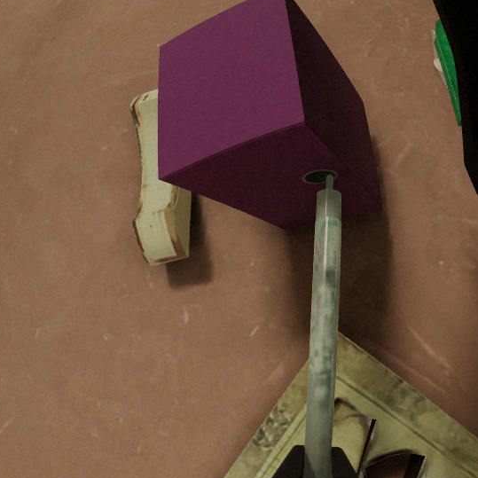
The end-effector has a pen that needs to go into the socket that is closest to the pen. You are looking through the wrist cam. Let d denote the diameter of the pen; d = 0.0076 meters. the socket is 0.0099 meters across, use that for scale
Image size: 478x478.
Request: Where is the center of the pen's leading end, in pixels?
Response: [329, 175]
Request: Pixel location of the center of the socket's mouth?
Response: [320, 177]
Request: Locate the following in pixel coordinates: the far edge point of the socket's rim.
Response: [321, 182]
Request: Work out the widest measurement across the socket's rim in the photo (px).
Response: 30 px
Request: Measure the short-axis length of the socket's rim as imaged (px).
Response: 12 px
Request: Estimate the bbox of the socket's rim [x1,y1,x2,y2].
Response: [304, 170, 335, 182]
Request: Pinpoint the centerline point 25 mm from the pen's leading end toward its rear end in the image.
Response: [327, 248]
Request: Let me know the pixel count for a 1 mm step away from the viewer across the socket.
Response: 1.2
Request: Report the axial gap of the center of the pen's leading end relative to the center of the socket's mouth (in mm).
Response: 3.2 mm
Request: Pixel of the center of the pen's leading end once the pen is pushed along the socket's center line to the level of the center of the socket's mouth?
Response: [328, 166]
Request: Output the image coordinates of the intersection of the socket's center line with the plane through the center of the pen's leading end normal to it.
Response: [321, 185]
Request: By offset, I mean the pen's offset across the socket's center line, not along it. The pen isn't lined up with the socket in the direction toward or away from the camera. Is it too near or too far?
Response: Too near
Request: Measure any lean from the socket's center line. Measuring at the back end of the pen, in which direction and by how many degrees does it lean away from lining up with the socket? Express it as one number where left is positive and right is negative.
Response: +8°
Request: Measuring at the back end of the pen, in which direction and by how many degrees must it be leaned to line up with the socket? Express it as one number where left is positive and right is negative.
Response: -8°
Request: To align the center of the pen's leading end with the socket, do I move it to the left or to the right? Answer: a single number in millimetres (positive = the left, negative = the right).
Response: 3.1
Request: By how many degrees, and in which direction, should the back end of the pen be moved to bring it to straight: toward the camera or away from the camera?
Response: 8°, away from the camera
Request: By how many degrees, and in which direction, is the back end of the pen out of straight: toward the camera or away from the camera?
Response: 8°, toward the camera
